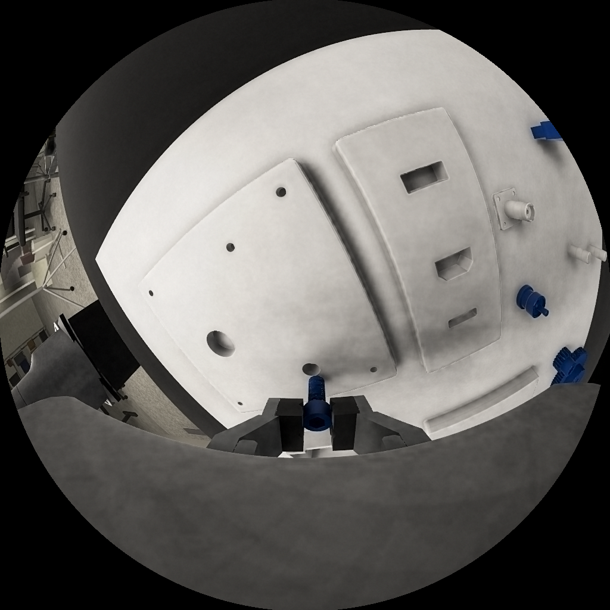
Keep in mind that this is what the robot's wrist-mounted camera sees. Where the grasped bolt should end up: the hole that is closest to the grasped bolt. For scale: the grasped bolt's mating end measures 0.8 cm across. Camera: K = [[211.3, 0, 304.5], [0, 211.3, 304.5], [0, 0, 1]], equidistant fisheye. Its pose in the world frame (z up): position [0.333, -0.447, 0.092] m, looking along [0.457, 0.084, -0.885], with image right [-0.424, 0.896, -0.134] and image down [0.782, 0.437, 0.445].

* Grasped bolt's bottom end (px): [316, 381]
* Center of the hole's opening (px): [311, 369]
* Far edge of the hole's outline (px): [310, 375]
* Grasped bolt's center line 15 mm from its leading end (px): [316, 401]
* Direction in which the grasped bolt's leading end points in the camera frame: [0.03, -0.32, 0.95]
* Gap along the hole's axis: 3 mm
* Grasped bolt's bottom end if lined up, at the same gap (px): [310, 373]
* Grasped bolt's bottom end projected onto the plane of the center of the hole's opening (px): [317, 377]
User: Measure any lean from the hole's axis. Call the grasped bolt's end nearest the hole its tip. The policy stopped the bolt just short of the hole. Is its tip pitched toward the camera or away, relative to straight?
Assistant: Its tip is pitched away from the camera.
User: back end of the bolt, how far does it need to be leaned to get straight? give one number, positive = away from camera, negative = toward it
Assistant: +9°
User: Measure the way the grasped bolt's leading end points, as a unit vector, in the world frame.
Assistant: [0.17, -0.03, -0.98]
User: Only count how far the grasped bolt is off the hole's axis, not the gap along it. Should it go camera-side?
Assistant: Yes.
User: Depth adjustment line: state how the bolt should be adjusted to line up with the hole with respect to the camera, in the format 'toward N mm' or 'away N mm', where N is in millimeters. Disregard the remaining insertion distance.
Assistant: toward 5 mm
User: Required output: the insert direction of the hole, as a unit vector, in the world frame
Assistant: [0.00, 0.00, -1.00]
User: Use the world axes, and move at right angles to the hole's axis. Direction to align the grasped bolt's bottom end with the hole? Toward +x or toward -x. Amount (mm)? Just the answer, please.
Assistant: 3 mm -x
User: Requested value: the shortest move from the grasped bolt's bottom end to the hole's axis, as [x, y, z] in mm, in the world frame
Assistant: [-3.5, -5.1, 0.0]
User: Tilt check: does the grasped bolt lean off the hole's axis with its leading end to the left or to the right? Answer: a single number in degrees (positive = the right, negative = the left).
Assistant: -5
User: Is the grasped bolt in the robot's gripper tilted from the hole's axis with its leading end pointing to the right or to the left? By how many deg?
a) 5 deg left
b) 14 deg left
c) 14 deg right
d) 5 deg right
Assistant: a
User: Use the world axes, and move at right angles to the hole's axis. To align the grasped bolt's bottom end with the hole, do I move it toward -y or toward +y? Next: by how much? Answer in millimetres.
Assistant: 5 mm -y
